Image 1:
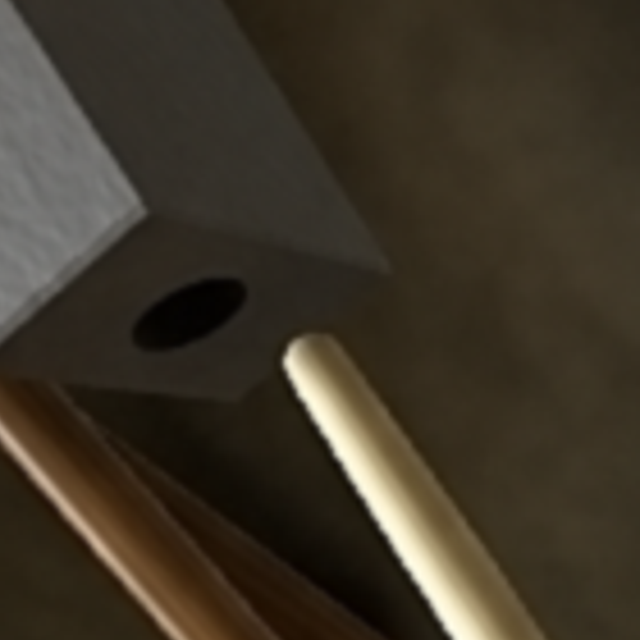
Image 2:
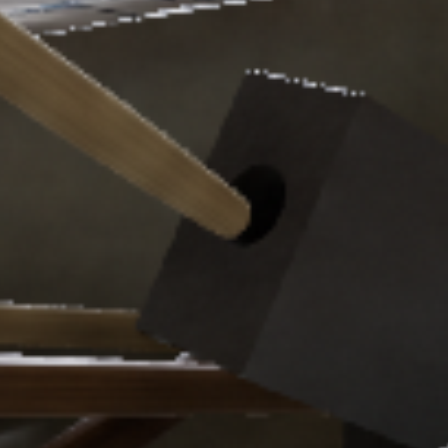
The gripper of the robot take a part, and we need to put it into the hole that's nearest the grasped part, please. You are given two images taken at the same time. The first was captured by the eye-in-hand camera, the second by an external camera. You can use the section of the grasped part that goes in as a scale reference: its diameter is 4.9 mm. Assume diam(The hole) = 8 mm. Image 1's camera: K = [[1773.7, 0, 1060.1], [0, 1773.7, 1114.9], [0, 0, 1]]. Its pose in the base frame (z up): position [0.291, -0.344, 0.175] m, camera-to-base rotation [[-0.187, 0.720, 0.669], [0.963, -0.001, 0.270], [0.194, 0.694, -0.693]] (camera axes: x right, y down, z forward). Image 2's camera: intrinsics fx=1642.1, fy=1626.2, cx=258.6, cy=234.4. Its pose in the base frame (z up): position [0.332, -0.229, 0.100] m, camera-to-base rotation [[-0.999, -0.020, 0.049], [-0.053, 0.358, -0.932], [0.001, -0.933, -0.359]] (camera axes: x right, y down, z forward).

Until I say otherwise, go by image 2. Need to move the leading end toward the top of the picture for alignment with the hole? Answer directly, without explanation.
Yes
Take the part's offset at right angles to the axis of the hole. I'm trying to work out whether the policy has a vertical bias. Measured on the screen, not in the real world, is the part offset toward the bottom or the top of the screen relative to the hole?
Bottom
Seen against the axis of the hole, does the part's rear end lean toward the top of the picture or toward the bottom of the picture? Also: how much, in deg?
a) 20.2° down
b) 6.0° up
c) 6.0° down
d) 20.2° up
b
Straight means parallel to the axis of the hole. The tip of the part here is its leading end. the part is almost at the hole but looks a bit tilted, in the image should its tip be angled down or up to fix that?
its tip should be angled up.
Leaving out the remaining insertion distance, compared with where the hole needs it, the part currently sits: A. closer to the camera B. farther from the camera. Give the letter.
A
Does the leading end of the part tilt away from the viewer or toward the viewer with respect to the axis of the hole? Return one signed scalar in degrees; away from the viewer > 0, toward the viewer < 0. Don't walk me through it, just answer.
2.9
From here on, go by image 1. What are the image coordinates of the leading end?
(305, 347)
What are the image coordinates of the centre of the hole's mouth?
(189, 314)
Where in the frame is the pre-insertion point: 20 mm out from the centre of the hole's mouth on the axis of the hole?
(371, 591)
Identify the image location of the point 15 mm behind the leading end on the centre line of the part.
(436, 544)
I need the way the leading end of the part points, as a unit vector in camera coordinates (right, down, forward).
[-0.55, -0.83, -0.07]
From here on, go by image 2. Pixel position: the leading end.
(236, 220)
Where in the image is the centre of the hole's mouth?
(251, 205)
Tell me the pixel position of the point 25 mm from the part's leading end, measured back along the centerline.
(41, 83)
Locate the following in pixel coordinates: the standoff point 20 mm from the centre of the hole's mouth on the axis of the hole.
(89, 120)
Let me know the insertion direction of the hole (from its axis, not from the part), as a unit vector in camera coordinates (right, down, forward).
[0.66, 0.33, 0.68]
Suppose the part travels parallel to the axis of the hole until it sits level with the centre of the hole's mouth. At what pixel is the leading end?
(274, 239)
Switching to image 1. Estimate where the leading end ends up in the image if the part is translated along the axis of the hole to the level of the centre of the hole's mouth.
(260, 278)
